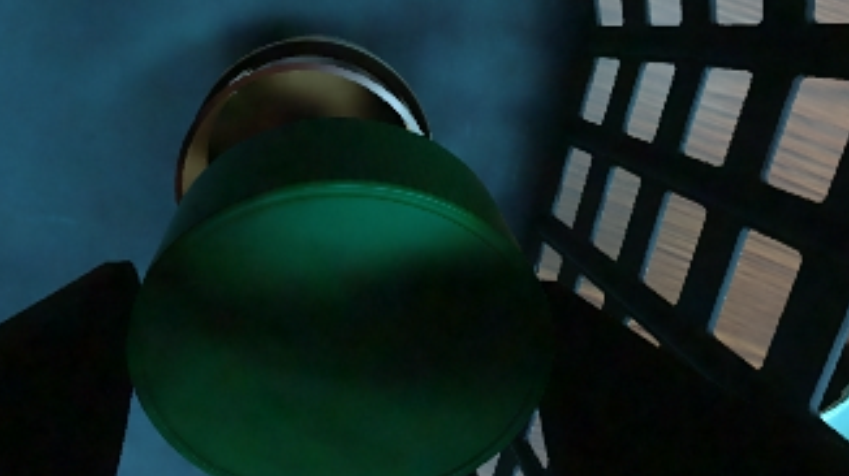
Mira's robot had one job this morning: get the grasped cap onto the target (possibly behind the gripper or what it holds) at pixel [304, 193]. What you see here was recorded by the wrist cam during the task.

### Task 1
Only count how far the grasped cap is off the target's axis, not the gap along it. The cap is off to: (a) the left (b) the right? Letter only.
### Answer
b
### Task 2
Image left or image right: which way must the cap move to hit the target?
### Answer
Image left
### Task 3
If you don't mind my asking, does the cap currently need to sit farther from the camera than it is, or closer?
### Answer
closer
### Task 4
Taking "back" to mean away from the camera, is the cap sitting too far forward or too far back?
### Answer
too far back
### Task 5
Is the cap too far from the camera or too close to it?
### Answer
Too far from the camera, by 11 mm.
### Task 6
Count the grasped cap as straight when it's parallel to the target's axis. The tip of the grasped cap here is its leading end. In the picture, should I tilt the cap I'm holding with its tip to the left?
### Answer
No
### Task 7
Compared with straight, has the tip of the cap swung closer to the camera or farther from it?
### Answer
closer
